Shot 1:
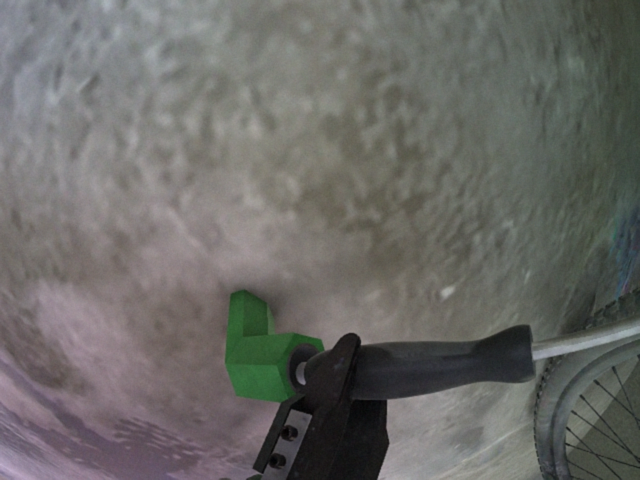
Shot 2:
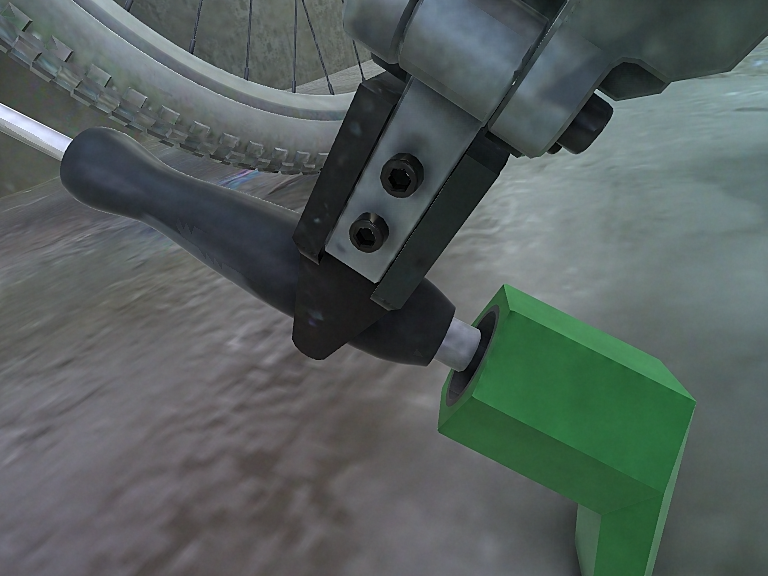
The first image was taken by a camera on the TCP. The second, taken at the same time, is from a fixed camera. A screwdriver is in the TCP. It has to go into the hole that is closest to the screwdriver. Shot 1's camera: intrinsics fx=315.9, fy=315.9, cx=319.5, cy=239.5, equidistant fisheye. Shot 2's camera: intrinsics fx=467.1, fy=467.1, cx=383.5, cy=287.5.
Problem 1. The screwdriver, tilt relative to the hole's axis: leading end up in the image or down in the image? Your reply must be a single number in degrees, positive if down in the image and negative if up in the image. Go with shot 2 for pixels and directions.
0

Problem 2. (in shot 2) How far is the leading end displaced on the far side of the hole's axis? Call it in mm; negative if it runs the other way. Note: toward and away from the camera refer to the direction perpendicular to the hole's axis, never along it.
-3.9

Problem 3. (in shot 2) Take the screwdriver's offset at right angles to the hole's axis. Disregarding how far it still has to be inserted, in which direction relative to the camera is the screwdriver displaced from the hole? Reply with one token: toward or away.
toward

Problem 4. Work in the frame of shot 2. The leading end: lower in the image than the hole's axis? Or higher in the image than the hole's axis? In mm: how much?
higher, 0.6 mm

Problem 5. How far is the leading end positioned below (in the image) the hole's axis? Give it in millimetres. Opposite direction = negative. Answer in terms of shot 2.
-0.6

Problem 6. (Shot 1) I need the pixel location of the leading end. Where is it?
x=303, y=373

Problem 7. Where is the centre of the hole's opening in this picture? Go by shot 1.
x=306, y=369

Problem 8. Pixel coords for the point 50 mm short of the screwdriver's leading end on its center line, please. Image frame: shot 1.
x=404, y=369

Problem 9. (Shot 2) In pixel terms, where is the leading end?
x=470, y=351

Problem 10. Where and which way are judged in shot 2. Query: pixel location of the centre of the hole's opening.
x=471, y=354

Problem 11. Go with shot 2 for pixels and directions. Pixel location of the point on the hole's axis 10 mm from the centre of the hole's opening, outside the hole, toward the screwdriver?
x=432, y=335

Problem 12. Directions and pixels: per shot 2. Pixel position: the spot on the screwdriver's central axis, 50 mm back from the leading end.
x=270, y=251

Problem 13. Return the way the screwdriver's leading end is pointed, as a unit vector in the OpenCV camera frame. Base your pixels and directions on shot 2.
[0.90, 0.44, -0.03]

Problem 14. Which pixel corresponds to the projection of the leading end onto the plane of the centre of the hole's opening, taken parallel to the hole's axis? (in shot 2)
x=475, y=354

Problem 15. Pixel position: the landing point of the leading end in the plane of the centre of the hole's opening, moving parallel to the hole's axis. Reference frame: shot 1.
x=301, y=373
